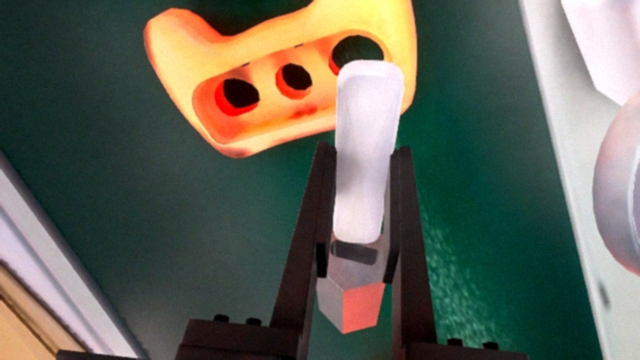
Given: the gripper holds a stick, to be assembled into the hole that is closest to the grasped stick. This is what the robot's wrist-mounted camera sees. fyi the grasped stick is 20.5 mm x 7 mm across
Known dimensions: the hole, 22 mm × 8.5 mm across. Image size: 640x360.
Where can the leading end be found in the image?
[355, 238]

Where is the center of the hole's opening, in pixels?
[354, 252]

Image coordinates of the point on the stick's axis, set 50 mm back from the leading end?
[363, 157]

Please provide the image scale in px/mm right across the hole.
2.2

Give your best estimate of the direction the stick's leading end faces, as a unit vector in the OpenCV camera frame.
[0.01, 0.69, 0.73]

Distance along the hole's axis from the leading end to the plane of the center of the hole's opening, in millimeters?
8.6 mm

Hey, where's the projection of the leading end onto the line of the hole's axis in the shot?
[354, 243]

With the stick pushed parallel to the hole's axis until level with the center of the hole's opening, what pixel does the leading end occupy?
[355, 247]

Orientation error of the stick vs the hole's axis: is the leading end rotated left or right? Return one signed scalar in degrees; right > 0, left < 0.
-1

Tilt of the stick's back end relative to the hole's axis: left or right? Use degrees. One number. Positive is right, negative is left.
1

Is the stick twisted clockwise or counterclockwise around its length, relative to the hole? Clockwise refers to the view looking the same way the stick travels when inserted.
counterclockwise

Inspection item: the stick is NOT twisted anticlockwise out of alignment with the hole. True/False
False

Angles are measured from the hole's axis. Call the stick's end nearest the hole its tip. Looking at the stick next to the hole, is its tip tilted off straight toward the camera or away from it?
Its tip is tilted off toward the camera.

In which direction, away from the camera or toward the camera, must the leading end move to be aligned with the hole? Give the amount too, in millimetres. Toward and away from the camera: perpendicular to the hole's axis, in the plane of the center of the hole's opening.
toward, 2.6 mm

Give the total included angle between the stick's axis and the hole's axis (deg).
7 degrees
